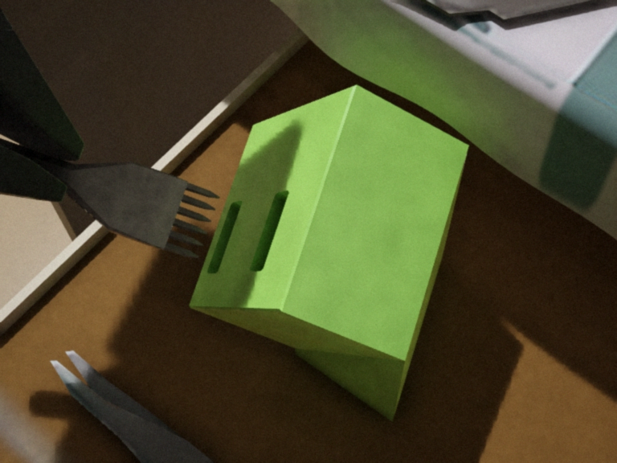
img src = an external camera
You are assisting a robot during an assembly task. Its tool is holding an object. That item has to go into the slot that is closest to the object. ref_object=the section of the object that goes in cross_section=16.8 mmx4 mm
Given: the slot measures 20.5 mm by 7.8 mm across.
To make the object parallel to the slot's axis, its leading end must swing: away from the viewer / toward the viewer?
Away

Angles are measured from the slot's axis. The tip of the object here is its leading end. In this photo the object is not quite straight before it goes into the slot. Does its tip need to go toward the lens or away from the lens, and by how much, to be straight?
Away from the lens, 17.7°

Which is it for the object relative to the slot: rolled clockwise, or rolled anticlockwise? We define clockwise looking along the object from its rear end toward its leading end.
Clockwise

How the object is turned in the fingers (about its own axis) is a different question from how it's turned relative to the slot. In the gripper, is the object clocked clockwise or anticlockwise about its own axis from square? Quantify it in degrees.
Clockwise, 5.4°

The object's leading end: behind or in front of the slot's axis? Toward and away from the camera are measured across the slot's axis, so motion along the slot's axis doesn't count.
In front

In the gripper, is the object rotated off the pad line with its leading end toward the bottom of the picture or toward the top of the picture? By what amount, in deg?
0.0°

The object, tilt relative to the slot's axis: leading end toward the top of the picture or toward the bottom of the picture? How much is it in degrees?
Up, 4.2°

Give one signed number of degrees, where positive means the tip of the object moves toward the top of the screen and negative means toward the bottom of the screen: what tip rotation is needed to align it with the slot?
-4.2

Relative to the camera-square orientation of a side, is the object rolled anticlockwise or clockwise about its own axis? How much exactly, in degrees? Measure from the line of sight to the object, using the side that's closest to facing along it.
Anticlockwise, 8.1°
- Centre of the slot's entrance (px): [269, 231]
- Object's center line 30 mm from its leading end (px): [83, 183]
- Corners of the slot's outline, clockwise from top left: [275, 193], [289, 189], [262, 271], [248, 271]
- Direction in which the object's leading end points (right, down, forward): [0.94, 0.33, 0.12]
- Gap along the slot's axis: 15 mm
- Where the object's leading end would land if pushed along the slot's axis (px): [263, 250]
